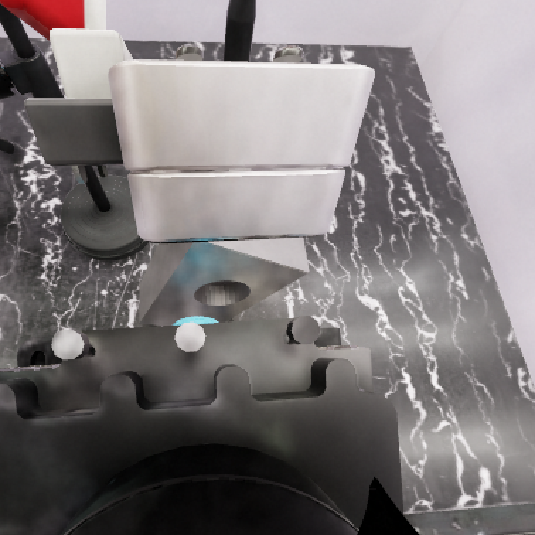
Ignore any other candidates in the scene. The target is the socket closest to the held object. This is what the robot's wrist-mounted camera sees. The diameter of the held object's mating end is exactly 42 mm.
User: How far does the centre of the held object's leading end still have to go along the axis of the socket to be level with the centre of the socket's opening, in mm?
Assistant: 25.6 mm

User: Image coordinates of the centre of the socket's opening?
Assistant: x=222, y=294

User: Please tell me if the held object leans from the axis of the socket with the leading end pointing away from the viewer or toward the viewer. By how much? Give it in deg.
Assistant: 8° away

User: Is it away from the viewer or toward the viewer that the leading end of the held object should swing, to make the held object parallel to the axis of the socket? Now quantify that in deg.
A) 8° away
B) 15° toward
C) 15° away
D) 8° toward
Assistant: D

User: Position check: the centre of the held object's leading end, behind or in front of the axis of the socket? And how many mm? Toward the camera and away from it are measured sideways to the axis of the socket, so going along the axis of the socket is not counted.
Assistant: Unclear from this view: somewhere between 11.0 mm in front and 0.0 mm. A closer look or another angle would help.

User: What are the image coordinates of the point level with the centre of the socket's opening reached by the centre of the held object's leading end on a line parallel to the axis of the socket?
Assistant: x=194, y=293

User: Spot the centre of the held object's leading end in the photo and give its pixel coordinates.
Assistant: x=196, y=325

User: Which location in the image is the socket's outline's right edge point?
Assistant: x=250, y=292

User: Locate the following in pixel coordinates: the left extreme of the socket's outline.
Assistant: x=193, y=296

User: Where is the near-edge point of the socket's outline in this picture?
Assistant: x=222, y=280

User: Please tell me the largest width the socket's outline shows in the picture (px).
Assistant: 57

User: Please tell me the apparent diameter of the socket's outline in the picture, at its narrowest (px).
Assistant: 24
